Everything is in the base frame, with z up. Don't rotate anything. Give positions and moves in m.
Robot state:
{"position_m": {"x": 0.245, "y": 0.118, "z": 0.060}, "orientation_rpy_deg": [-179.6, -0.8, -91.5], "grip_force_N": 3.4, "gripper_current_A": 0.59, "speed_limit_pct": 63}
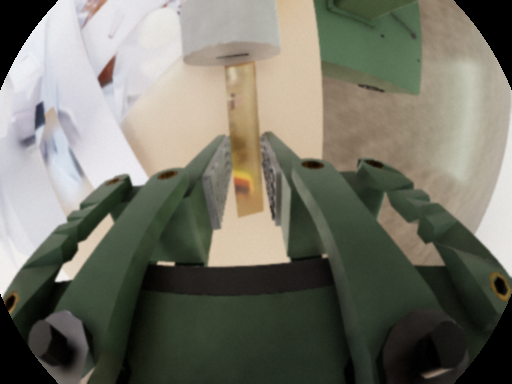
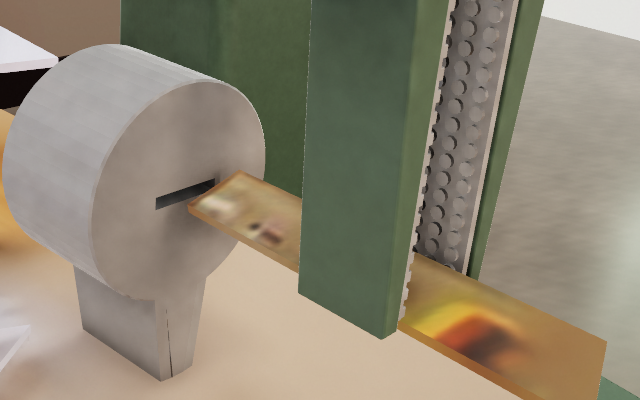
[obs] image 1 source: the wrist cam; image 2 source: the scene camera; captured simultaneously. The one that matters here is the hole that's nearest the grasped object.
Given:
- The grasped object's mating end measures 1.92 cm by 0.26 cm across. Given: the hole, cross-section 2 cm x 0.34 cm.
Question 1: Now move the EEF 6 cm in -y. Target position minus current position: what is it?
{"x": 0.000, "y": -0.060, "z": 0.000}
